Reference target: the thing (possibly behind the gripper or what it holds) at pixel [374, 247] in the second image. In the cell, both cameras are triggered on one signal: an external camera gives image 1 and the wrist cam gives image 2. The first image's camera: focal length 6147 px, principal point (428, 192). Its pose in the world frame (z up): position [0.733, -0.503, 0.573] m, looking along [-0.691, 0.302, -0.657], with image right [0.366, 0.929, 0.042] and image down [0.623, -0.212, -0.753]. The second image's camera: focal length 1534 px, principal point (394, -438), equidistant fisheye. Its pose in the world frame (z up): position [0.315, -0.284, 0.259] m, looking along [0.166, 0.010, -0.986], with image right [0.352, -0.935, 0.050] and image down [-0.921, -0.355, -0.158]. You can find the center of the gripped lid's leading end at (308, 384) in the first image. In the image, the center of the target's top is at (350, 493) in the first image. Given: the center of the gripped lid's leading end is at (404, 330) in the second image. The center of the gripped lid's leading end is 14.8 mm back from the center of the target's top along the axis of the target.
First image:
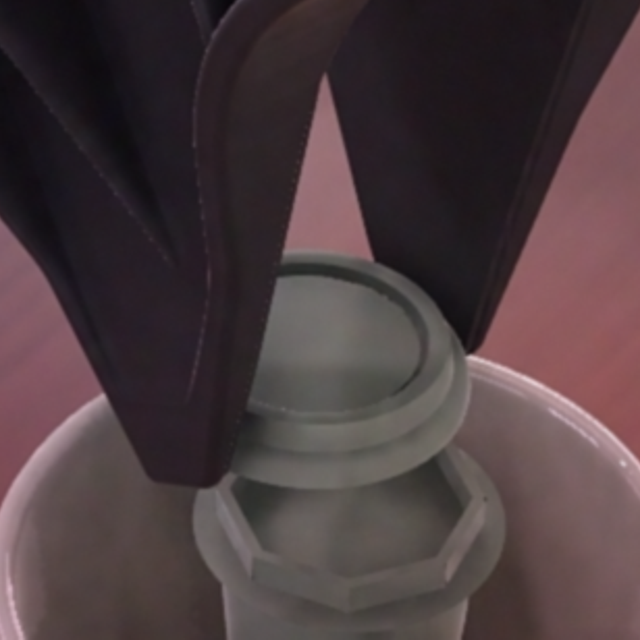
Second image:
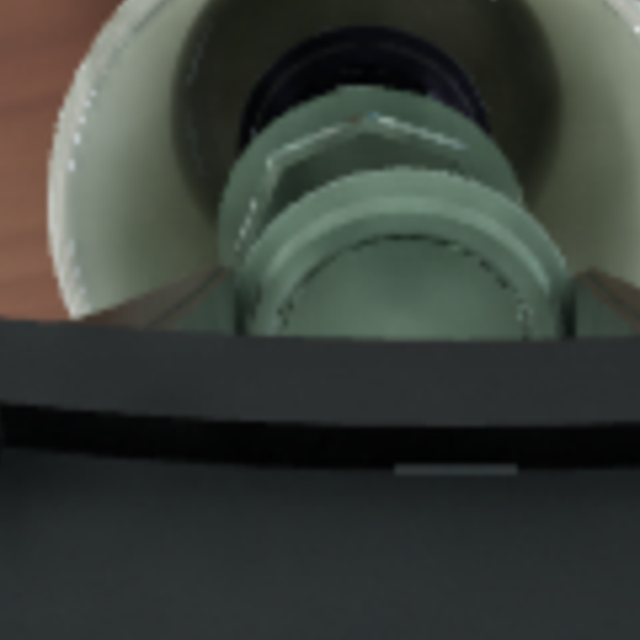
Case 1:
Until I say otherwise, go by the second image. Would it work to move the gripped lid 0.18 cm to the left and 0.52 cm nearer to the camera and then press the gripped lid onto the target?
Not yet. Swing the gripped lid's rear end 3.1° to the right, pivoting on its leading end. Then make that move, and push it straight on.
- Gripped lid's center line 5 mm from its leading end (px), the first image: (311, 350)
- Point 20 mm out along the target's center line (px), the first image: (356, 363)
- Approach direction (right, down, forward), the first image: [-0.04, 0.75, 0.66]
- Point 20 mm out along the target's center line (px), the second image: (382, 302)
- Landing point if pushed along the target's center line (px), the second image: (396, 287)
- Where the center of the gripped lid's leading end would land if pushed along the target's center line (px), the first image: (305, 479)
